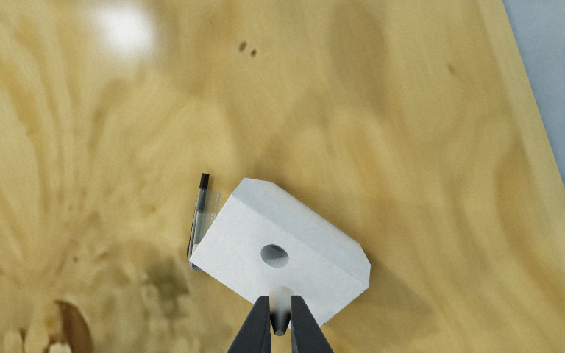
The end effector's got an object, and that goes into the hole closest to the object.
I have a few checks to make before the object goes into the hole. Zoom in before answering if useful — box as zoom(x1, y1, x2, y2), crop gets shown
zoom(240, 210, 360, 330)
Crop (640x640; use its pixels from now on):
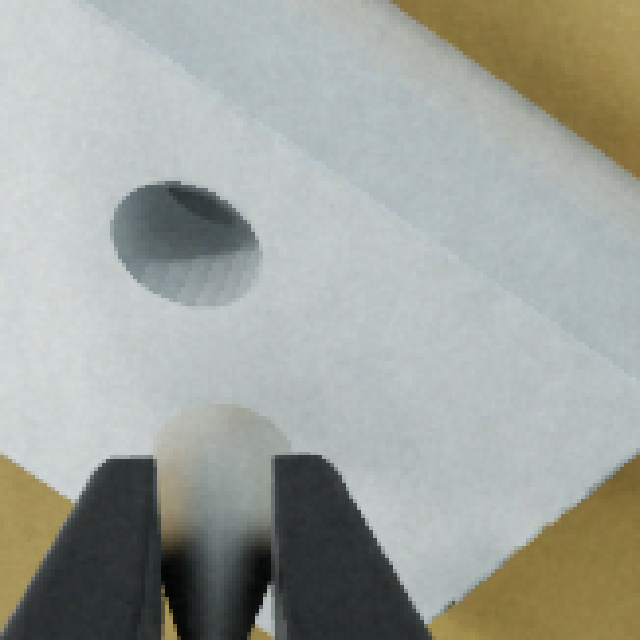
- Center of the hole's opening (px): (185,246)
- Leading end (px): (221,461)
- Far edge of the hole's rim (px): (164,299)
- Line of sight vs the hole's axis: 44 degrees
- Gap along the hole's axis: 13.1 mm
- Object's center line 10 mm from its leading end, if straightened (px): (171,594)
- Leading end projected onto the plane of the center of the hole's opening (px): (276,314)
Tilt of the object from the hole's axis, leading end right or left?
Left
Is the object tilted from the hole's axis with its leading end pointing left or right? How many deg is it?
Left, 12 degrees
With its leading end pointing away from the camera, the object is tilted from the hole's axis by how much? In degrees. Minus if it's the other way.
8
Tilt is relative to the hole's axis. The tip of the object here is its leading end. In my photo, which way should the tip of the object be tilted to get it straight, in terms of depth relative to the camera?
Toward the camera
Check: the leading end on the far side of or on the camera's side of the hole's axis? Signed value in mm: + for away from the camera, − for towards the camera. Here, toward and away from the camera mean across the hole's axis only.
2.4
